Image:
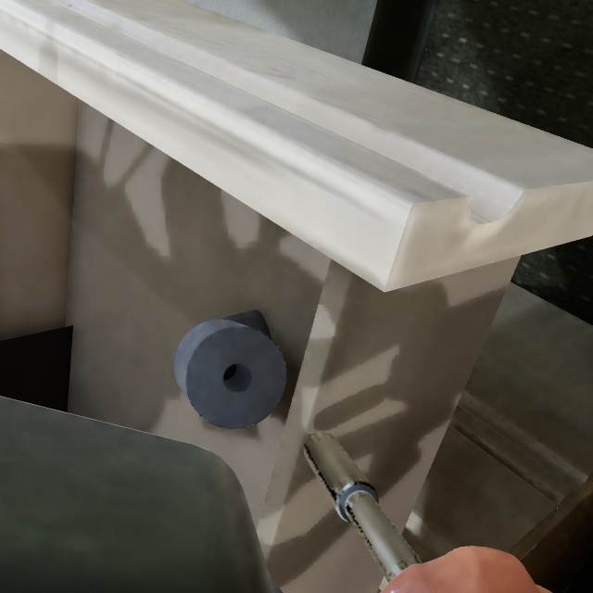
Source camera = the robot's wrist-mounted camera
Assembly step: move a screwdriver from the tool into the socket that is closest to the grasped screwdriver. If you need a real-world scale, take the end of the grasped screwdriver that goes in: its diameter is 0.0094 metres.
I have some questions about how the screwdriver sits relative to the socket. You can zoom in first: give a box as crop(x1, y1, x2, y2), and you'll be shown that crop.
crop(190, 370, 370, 550)
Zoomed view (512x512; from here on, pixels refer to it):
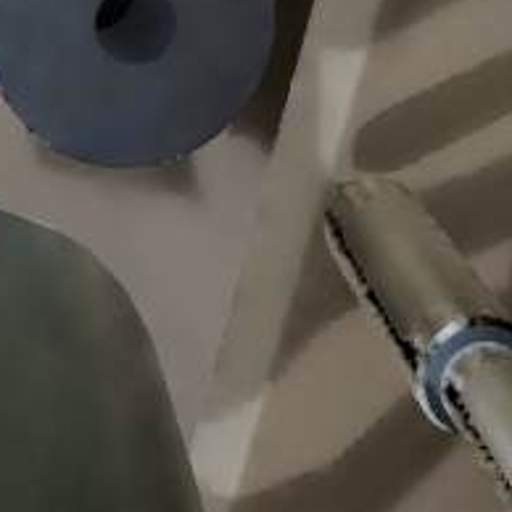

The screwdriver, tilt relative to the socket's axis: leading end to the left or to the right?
Right

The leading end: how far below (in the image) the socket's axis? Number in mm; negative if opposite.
-0.1

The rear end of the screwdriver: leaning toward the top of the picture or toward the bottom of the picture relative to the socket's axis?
Down
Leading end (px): (346,185)
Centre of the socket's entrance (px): (135,23)
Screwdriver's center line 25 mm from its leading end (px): (409,276)
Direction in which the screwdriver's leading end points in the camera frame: [-0.19, -0.10, 0.98]
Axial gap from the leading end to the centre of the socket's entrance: 100.3 mm
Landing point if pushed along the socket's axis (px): (134,22)
